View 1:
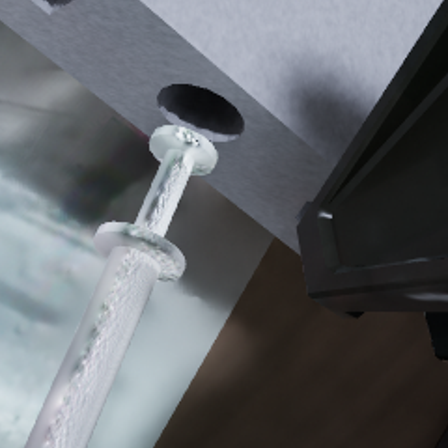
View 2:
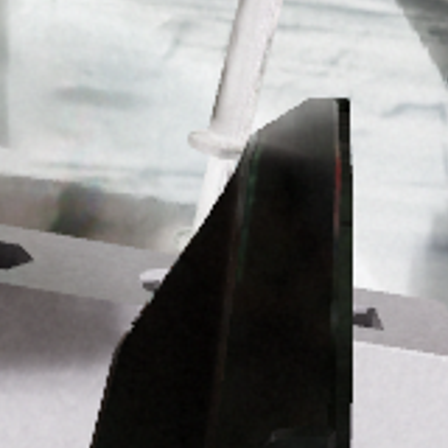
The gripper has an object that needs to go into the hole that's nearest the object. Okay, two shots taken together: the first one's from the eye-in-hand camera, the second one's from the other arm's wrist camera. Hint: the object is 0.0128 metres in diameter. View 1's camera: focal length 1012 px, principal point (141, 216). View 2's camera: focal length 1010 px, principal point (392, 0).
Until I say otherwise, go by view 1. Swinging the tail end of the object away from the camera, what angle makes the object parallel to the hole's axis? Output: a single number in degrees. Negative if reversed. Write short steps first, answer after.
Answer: Leading end at (185, 146)
30 mm back along its center line: (105, 330)
If it were straight, that would be at (104, 330)
The difference has a component of 0.8 px towards the camera
At about 2.35 px/mm, that's 0.8 / 2.35 = 0.3 mm
Its tail end leans asin(0.3 / 30) = 1° that way, so its leading end points away from the camera
=> 1

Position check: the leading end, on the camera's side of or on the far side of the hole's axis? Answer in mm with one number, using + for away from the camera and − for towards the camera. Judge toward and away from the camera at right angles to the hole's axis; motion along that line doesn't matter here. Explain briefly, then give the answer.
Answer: View 1: leading end at (185, 146), hole at (200, 113)
View 2: leading end at (201, 247), hole at (179, 285)
Let g be the gap along the axis, d the offset away from view 1's camera, and s the offset to the right in view 1
s ≈ -0.1 mm
In view 1 it looks 5.2 mm out along the axis: 0.86 g + 0.52 d = 5.2
In view 2 it looks 2.2 mm across the axis (right is positive): -0.53 d - 0.85 s = 2.2
Solving: g = 8.5 mm, d = -4.0 mm
=> -4.0
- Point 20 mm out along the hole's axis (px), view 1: (151, 224)
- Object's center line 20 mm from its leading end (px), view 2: (228, 133)
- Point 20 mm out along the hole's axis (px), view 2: (205, 173)
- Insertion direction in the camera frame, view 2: [-0.24, 0.97, 0.06]
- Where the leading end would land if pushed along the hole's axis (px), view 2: (190, 294)
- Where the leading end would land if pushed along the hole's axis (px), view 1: (205, 100)
